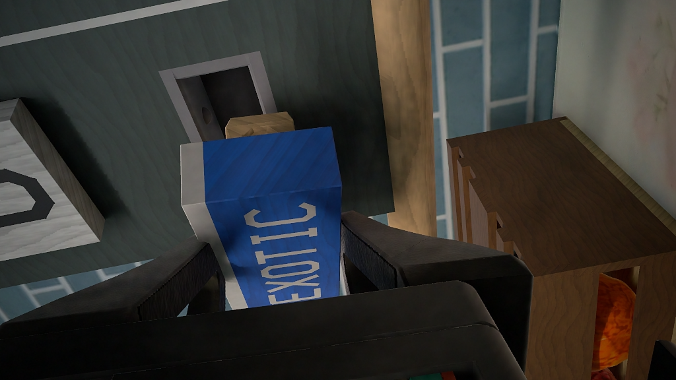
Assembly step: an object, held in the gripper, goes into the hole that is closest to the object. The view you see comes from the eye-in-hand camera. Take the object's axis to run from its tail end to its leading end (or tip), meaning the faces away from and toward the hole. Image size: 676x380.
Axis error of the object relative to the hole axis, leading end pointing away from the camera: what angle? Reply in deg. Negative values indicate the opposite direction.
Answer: -13
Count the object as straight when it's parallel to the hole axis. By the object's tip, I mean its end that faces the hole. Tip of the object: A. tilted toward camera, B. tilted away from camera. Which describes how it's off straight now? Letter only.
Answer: A
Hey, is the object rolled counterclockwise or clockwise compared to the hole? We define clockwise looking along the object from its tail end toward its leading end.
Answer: clockwise
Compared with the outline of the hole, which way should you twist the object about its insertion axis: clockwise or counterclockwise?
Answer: Twist it counterclockwise.
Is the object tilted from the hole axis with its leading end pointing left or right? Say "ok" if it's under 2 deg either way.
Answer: left
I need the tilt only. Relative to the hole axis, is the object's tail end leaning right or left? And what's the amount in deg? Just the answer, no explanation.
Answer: right, 3 deg
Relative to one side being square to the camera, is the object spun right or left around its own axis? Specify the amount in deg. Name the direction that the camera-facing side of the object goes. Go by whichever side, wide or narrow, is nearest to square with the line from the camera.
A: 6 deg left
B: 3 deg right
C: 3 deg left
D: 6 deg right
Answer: C
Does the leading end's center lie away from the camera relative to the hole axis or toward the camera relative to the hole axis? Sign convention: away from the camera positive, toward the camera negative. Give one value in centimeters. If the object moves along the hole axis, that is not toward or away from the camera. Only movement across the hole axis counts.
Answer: 0.3
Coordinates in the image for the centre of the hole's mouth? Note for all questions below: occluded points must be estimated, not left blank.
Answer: [234, 130]
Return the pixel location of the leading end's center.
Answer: [265, 152]
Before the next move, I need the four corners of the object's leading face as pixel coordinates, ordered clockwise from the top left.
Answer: [228, 116], [288, 109], [296, 181], [247, 188]
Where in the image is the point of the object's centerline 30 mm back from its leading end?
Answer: [275, 243]
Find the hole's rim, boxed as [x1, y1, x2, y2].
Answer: [177, 65, 282, 184]
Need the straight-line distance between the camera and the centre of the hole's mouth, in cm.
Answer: 17.5 cm
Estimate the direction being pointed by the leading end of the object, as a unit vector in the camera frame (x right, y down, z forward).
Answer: [-0.15, -0.86, 0.49]
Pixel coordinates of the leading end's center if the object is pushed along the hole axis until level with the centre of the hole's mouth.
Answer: [264, 136]
